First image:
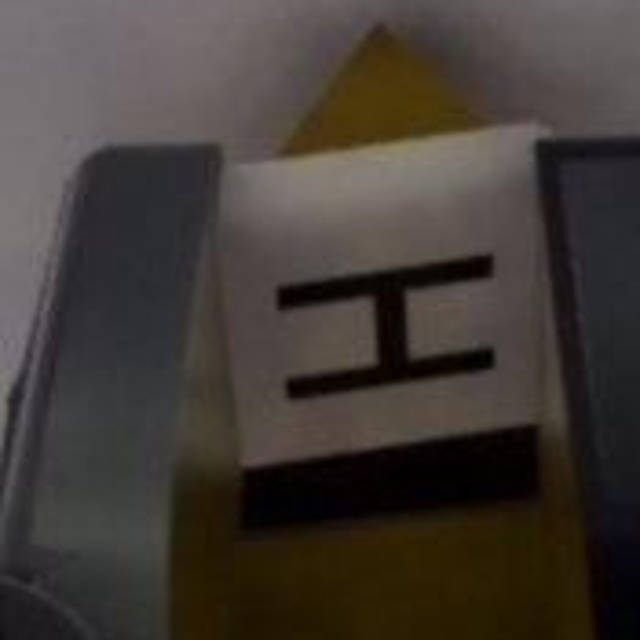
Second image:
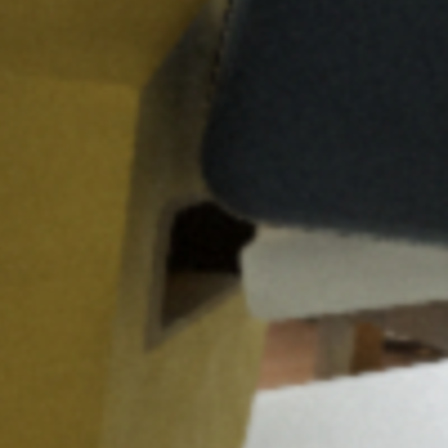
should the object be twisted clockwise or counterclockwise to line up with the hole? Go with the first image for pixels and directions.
clockwise
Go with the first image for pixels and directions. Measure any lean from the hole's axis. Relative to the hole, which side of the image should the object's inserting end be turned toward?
Right
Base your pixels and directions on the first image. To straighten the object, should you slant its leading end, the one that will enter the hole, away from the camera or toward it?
toward
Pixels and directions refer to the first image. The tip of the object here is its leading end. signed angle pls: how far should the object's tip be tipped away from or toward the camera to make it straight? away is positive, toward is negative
-12.5°
